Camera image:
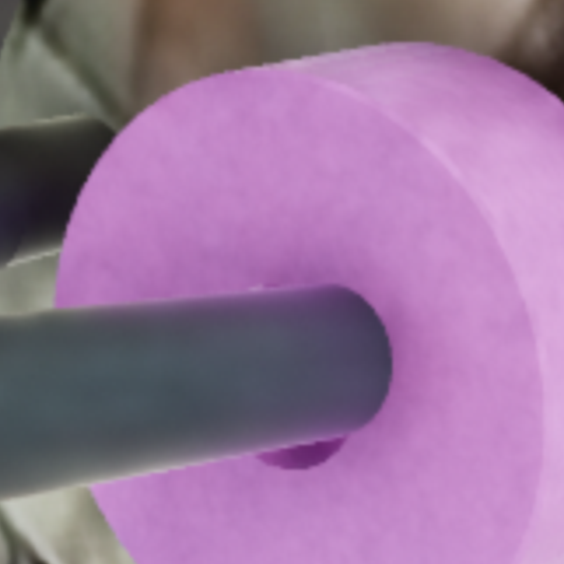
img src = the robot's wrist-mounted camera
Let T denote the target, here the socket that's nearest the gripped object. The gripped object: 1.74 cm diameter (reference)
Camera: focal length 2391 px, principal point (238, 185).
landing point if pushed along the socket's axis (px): (347, 352)
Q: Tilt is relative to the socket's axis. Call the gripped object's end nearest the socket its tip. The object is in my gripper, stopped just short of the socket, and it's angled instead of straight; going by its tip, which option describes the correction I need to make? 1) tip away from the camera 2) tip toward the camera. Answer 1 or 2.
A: 2
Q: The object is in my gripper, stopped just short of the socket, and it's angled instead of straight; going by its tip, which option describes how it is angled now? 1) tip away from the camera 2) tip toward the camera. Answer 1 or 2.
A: 1
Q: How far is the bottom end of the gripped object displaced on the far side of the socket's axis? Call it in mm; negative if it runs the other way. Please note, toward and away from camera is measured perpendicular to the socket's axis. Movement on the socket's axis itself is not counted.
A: -11
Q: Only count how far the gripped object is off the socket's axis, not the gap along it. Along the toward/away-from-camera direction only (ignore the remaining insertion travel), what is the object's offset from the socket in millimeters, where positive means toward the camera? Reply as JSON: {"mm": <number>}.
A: {"mm": 11}
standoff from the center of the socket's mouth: 4 mm
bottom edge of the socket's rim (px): (312, 467)
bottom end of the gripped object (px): (327, 360)
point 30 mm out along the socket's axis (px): (113, 437)
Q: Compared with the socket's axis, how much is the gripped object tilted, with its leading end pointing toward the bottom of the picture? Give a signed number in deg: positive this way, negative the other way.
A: 6.4
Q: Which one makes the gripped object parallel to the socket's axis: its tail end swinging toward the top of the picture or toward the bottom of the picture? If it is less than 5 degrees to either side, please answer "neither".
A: down
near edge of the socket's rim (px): (351, 352)
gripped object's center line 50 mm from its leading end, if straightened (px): (26, 466)
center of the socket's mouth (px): (280, 377)
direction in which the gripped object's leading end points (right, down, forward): [0.60, -0.02, 0.80]
